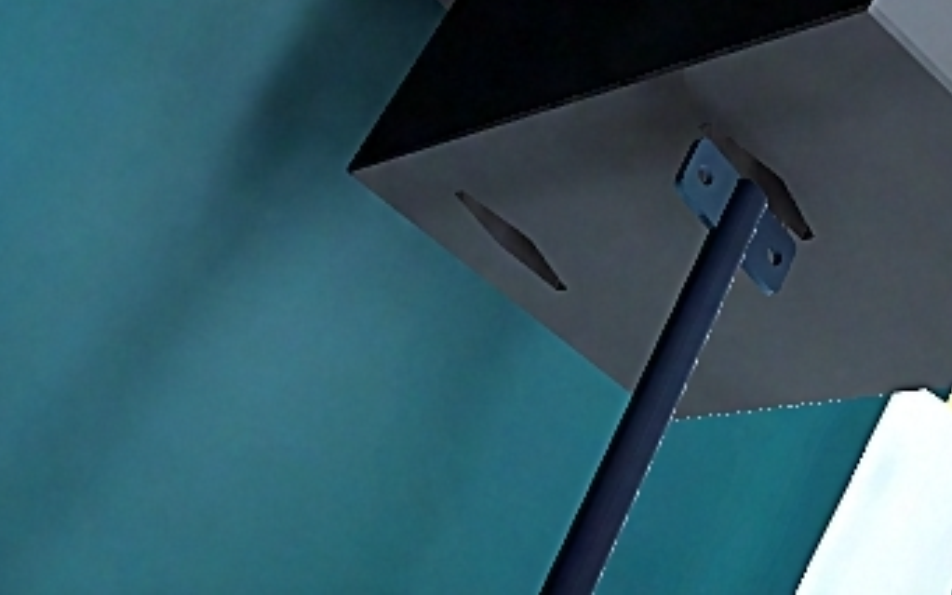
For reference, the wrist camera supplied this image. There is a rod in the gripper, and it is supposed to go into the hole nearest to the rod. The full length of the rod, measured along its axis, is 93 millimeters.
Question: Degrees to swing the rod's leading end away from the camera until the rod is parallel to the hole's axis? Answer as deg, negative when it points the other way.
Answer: -9
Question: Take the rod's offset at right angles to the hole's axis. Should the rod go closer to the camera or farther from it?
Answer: Farther
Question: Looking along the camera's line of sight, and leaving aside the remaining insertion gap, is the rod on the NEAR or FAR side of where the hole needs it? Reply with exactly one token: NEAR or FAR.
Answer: NEAR
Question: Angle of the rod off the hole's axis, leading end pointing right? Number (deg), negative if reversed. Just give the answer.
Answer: -1
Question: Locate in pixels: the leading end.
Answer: (750, 190)
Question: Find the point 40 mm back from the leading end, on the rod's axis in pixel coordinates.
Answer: (605, 508)
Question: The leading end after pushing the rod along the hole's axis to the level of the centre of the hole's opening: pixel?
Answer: (769, 150)
